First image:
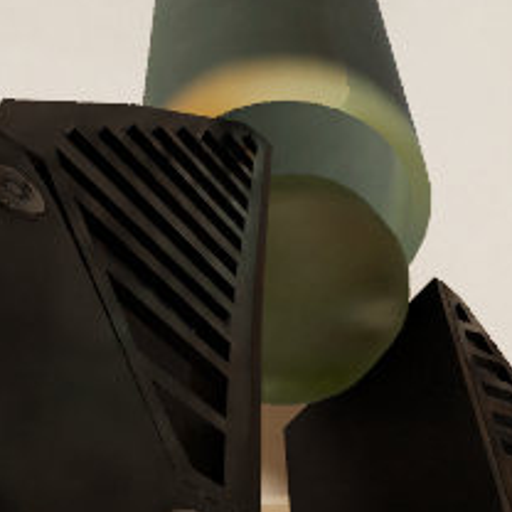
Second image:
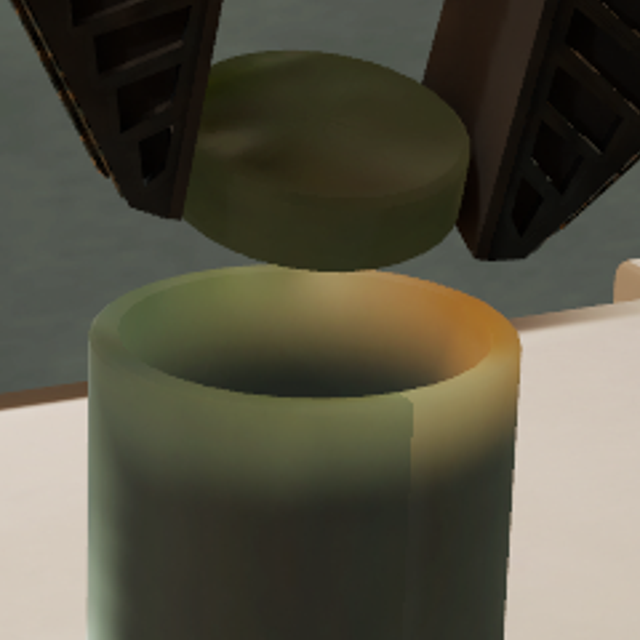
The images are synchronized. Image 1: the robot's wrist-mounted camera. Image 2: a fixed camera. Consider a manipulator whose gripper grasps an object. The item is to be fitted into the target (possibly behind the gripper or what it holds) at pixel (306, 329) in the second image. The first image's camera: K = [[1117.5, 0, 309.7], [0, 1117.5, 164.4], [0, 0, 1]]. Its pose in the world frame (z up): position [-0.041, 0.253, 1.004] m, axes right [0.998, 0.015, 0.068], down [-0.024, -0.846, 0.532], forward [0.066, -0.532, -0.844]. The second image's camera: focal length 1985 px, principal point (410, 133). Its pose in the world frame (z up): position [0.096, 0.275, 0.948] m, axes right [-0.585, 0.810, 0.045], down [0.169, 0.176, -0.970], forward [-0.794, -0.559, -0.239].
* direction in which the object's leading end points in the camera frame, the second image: [-0.15, 0.86, 0.49]
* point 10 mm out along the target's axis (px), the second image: (310, 220)
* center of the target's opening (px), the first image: (282, 215)
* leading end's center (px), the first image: (286, 278)
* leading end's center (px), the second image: (311, 189)
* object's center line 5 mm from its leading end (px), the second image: (318, 139)
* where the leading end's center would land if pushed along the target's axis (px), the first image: (281, 216)
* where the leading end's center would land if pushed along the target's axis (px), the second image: (306, 328)

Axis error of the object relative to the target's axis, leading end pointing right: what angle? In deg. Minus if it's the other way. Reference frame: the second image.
-5

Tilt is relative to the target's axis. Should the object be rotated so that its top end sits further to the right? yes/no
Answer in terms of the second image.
no
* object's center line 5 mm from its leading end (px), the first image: (296, 296)

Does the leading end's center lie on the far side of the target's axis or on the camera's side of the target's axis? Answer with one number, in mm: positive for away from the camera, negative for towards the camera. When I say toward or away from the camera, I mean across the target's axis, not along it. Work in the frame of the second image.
0.2
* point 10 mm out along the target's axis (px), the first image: (286, 263)

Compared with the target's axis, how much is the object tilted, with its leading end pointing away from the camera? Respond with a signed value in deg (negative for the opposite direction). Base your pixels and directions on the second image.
16
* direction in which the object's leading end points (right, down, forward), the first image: [-0.23, -0.30, 0.93]

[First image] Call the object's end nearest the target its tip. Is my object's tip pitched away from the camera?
Yes.

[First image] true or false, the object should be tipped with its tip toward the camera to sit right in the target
true

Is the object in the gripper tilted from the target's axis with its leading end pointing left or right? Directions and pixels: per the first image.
left
